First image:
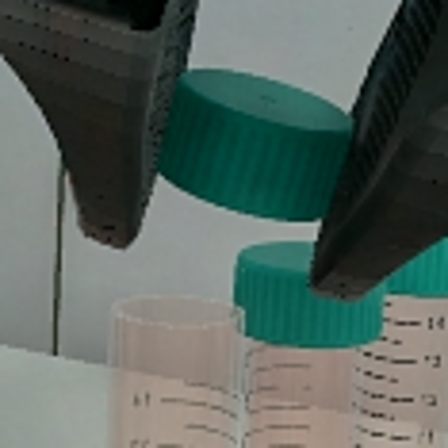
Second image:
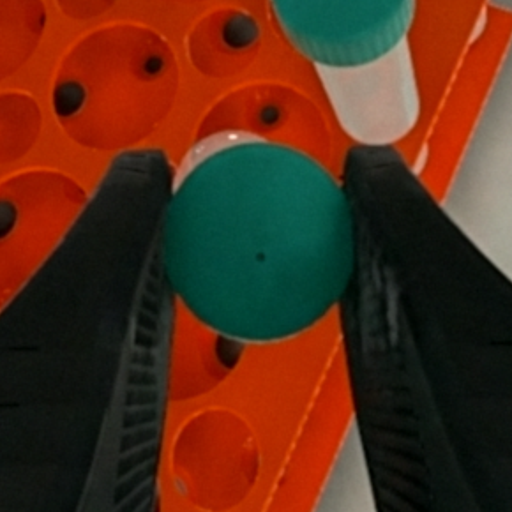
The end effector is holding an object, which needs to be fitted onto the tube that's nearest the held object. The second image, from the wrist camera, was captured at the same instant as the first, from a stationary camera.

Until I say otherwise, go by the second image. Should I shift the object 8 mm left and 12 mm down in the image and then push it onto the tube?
No. That move goes the wrong way. Swing the object's tail end 13° left and 6° up in the image, pivoting on its bottom. Move the object 8 mm left and 12 mm up in the image. Then slide it straight on.
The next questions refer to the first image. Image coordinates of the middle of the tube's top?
(178, 309)
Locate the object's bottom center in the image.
(243, 185)
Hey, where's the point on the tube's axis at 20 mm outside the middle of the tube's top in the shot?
(184, 148)
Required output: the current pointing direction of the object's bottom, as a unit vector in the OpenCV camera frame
[-0.26, 0.90, 0.36]
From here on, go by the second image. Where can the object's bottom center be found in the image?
(257, 245)
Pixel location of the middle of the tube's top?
(230, 188)
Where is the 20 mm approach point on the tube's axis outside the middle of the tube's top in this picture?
(192, 148)
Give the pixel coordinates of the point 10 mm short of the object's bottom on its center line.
(259, 237)
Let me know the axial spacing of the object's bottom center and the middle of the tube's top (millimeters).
18
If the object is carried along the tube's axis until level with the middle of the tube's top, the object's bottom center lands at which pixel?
(285, 271)
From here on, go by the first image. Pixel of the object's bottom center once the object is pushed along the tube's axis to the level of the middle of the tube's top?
(235, 336)
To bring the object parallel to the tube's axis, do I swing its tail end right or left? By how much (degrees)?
12° left
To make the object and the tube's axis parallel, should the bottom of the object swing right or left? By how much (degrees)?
12° right
